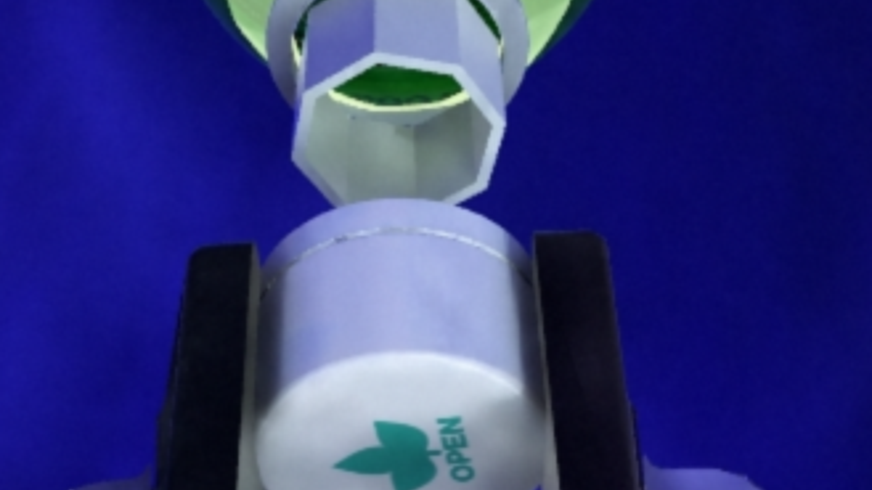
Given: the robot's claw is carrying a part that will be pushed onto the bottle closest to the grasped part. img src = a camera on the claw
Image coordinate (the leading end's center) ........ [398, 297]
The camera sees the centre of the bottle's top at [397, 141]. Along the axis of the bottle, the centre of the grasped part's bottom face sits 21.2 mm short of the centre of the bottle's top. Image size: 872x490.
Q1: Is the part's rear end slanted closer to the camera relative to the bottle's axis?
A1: no
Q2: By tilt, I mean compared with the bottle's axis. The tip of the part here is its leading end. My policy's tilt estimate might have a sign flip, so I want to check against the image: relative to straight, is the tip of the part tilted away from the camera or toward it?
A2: The tip is tilted toward the camera.
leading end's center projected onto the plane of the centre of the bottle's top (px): [397, 171]
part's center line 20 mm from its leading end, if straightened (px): [399, 441]
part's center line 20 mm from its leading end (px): [403, 451]
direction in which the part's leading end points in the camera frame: [-0.02, -0.73, 0.69]
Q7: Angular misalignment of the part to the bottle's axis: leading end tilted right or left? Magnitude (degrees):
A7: left, 1.1°
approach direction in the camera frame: [0.00, -0.67, 0.74]
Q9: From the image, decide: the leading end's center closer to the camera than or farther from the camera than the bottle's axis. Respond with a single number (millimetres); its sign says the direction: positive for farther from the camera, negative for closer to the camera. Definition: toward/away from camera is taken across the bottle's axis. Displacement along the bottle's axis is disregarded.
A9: 4
